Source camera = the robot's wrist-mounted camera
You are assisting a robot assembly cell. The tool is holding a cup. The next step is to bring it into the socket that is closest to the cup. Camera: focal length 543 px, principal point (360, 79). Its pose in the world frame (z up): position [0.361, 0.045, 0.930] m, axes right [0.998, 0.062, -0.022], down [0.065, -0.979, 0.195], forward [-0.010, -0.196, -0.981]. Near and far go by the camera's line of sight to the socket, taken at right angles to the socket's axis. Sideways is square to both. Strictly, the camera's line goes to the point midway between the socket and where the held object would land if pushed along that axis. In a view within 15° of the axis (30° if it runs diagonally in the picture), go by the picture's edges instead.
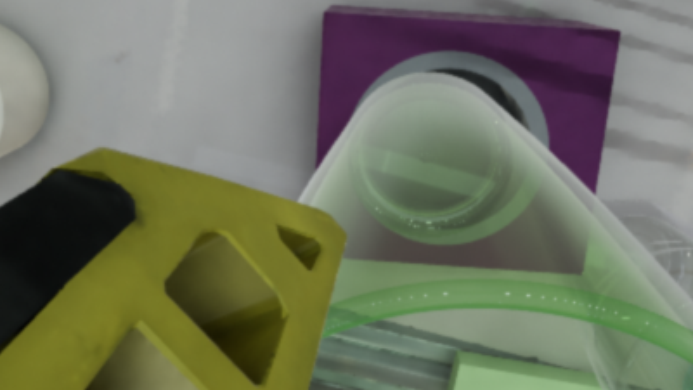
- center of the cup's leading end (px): (427, 150)
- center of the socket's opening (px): (446, 151)
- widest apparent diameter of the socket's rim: 170 px
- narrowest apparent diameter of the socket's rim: 160 px
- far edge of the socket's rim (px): (472, 225)
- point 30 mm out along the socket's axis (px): (458, 179)
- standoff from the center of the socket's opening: 15 mm
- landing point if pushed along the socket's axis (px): (423, 138)
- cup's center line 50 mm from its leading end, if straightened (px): (445, 208)
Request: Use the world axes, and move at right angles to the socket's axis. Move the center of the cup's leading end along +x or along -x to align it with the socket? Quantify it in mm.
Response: +x, 9 mm
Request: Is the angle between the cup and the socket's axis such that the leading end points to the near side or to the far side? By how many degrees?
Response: near side, 2 deg
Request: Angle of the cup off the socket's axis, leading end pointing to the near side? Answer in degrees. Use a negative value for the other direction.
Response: 2
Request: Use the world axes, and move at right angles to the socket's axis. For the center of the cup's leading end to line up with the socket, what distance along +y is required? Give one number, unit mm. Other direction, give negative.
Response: -5
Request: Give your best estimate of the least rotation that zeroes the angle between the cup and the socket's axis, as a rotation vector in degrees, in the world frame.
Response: [-4, 3, 0]
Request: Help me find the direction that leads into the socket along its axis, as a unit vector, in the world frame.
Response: [0.00, 0.00, -1.00]
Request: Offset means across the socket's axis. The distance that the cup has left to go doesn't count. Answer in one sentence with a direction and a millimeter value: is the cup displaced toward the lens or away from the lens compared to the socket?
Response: It is displaced 8 mm toward the lens.
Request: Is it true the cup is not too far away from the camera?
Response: Yes
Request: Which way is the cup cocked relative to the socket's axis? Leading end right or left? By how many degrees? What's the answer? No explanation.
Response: right, 4 deg
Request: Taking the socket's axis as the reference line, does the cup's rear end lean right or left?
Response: left
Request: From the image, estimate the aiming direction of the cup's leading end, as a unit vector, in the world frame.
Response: [0.05, 0.06, -1.00]
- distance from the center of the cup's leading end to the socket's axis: 11 mm
